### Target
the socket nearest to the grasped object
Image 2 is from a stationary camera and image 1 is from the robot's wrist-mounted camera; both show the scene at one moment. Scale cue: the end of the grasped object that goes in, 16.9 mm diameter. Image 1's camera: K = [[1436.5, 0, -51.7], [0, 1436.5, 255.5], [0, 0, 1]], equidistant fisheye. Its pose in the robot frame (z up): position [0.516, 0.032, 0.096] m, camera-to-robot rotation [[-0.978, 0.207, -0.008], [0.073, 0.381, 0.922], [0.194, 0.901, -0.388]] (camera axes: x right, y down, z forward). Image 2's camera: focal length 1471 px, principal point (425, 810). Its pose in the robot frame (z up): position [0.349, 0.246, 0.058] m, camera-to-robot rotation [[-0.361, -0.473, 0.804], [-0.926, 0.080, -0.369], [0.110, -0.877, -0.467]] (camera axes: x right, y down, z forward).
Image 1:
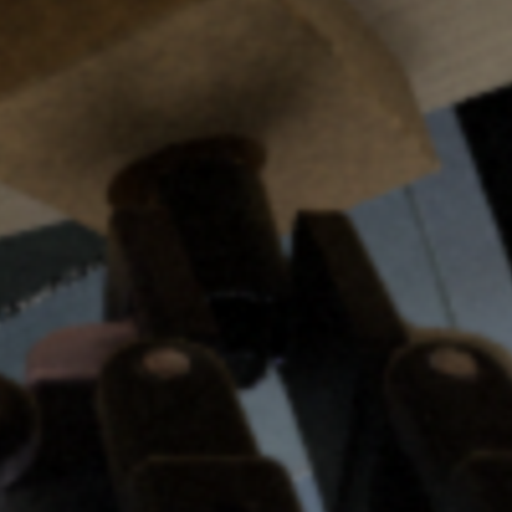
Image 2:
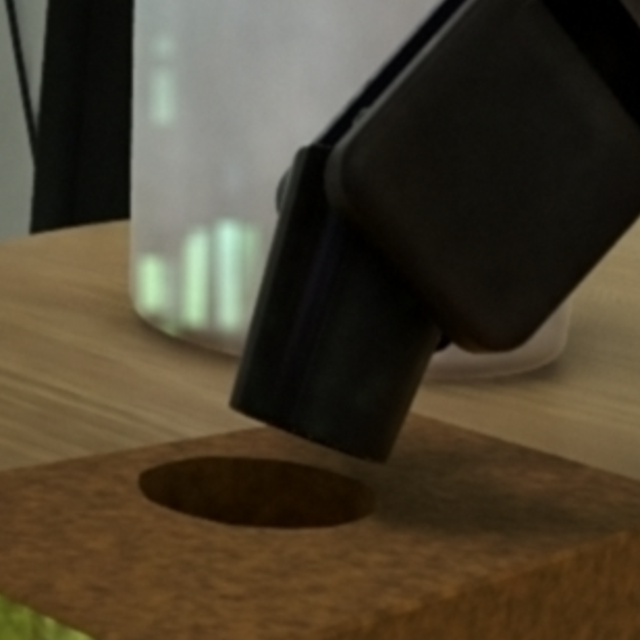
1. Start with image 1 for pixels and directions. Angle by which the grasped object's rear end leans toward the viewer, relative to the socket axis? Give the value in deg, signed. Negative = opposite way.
21
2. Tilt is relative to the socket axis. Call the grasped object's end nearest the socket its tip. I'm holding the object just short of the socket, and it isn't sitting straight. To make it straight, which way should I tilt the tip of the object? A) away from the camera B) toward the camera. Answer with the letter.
B
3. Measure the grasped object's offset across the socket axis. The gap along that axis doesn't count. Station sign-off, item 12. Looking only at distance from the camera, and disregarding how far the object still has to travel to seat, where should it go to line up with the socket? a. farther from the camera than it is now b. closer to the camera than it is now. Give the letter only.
a
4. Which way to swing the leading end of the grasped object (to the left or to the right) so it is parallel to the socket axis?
left
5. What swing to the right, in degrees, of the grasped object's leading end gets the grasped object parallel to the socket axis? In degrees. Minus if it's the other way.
-6
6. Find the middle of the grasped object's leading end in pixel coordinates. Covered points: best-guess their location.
(207, 198)
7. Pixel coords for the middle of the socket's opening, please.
(187, 177)
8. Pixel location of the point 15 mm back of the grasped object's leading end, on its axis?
(220, 285)
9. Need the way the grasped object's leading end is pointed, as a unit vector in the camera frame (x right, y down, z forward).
[0.01, -0.75, 0.66]
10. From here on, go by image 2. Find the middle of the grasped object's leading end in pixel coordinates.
(307, 437)
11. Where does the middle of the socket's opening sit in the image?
(260, 490)
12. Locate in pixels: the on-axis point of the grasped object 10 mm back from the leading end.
(342, 332)
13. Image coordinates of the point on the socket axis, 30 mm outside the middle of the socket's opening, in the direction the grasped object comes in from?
(280, 143)
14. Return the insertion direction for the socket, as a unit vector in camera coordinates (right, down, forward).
[-0.11, 0.88, 0.47]
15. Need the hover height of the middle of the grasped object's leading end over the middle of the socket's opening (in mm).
5.3
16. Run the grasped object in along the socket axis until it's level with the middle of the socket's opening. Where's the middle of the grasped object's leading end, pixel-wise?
(303, 493)
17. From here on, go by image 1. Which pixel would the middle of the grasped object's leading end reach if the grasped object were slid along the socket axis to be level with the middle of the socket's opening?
(196, 162)
